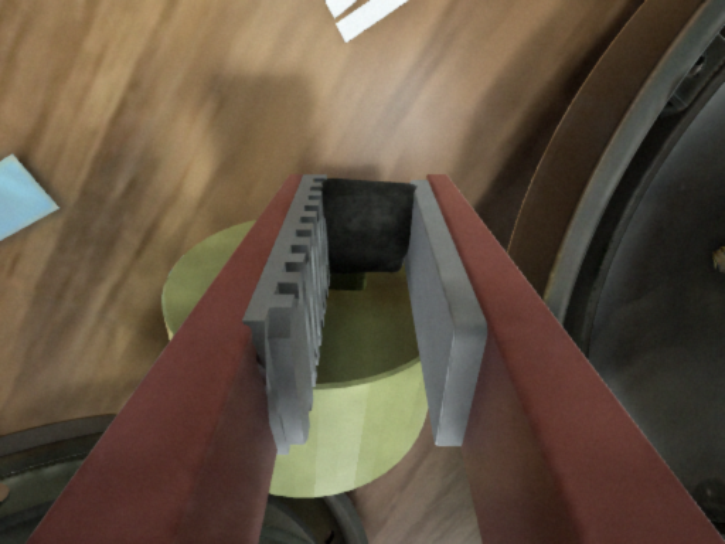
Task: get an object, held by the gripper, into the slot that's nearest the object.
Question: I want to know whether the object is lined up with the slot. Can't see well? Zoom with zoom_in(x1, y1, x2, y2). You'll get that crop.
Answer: zoom_in(210, 50, 530, 370)
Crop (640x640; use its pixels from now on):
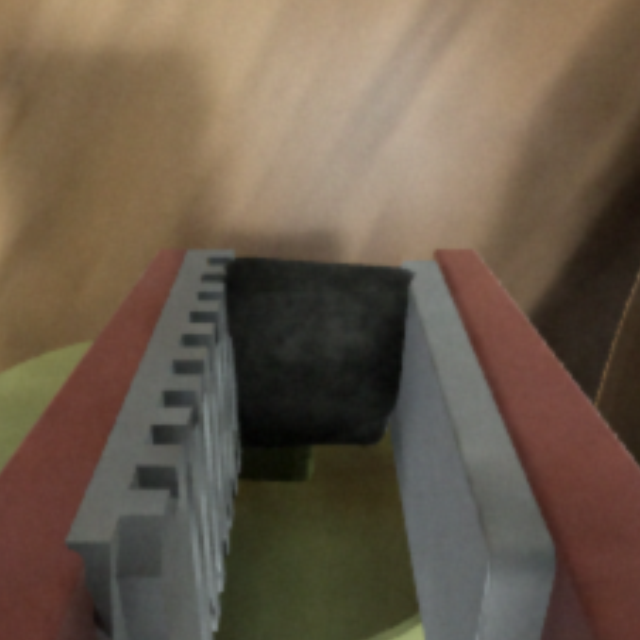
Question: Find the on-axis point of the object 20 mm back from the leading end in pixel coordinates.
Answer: [325, 284]
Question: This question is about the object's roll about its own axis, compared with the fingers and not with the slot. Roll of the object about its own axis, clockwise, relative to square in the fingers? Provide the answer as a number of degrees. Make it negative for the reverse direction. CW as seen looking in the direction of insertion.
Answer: -1.1
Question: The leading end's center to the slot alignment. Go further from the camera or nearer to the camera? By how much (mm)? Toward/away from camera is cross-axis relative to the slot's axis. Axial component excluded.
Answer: Further, 2 mm
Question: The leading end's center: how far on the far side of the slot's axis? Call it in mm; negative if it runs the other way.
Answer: -2
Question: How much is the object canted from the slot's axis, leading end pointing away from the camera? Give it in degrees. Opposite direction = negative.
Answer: 17.6
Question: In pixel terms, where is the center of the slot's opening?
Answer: [214, 449]
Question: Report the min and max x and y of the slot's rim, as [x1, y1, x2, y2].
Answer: [112, 419, 314, 482]
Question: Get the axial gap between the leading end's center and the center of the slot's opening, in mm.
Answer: 4 mm
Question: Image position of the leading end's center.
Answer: [306, 437]
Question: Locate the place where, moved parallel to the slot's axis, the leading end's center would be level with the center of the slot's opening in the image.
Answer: [302, 468]
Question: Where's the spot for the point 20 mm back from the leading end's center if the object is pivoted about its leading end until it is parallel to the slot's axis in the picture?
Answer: [327, 249]
